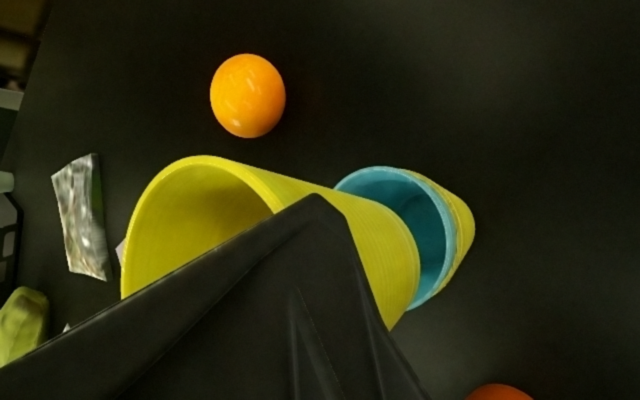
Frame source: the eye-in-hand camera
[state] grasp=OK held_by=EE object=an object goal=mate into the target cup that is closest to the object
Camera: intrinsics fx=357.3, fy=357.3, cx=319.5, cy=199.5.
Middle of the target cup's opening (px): [376, 239]
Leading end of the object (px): [360, 261]
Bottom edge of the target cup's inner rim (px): [395, 309]
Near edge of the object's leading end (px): [418, 247]
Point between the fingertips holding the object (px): [311, 212]
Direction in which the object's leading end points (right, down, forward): [0.59, -0.01, 0.81]
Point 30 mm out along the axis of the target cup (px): [346, 245]
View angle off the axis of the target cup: 28 deg
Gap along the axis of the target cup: 35 mm
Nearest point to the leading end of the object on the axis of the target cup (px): [340, 247]
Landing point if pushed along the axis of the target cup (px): [394, 251]
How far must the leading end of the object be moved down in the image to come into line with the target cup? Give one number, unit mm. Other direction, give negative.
-8
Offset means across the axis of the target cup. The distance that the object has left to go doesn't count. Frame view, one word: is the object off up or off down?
down
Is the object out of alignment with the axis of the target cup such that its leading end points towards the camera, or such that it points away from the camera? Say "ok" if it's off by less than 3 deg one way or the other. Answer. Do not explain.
ok
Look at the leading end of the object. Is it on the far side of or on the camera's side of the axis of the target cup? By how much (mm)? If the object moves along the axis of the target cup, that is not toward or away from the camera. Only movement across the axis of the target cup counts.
8 mm to the camera's side
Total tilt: 0 deg
